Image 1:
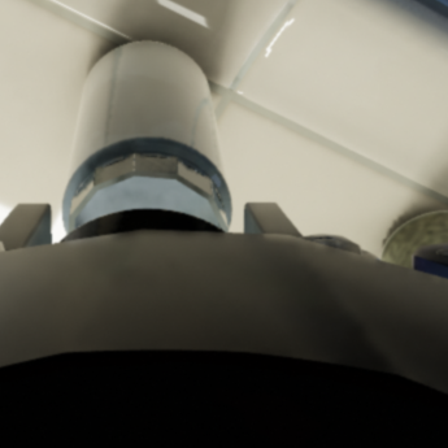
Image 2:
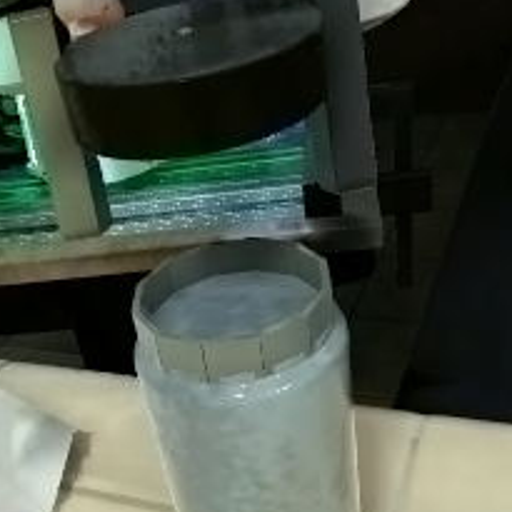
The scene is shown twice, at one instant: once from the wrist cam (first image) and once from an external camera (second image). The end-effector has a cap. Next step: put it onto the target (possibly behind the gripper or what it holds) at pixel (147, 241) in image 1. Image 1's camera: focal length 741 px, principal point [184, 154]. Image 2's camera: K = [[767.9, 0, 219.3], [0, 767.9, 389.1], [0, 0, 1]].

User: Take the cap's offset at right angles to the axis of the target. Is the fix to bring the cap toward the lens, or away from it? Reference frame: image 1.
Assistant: Away from the lens, 7.1 mm.
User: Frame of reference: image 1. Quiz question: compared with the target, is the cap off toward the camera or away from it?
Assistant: Toward it
